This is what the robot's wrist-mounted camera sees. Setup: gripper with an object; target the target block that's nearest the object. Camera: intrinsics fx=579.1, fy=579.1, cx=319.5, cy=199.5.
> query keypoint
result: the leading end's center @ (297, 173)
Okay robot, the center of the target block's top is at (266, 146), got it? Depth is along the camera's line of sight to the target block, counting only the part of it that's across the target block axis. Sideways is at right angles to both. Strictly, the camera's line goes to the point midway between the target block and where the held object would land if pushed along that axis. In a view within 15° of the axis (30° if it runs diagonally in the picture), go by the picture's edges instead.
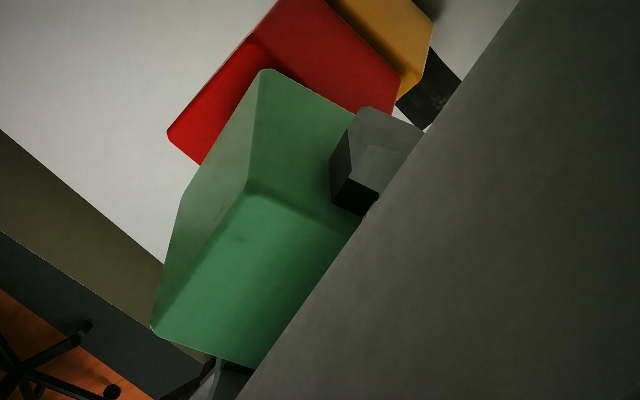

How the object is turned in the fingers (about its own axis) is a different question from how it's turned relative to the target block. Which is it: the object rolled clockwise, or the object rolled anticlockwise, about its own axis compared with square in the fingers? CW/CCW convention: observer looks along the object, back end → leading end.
Clockwise
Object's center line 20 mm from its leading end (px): (297, 222)
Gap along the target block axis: 9.3 mm
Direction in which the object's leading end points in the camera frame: [-0.03, -0.63, 0.78]
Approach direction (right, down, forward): [0.24, -0.62, 0.75]
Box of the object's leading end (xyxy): [180, 61, 421, 259]

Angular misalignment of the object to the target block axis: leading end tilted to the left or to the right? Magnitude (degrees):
14 deg left

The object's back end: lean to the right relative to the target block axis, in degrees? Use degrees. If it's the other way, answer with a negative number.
14
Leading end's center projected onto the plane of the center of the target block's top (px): (306, 154)
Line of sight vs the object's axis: 36 deg

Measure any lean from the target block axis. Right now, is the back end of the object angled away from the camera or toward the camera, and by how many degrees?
Toward the camera, 7 degrees

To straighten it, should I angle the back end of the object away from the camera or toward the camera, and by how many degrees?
Away from the camera, 7 degrees

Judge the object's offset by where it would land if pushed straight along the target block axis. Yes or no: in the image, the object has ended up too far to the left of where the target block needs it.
No

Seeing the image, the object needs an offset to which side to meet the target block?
The left
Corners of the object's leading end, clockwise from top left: (263, 61), (421, 149), (324, 259), (180, 196)

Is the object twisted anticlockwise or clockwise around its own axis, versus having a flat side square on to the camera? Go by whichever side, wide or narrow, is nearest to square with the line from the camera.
Clockwise

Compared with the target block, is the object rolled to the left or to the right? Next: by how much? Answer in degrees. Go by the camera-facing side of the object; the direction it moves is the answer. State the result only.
8 deg left

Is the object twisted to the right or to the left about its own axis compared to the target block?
Left
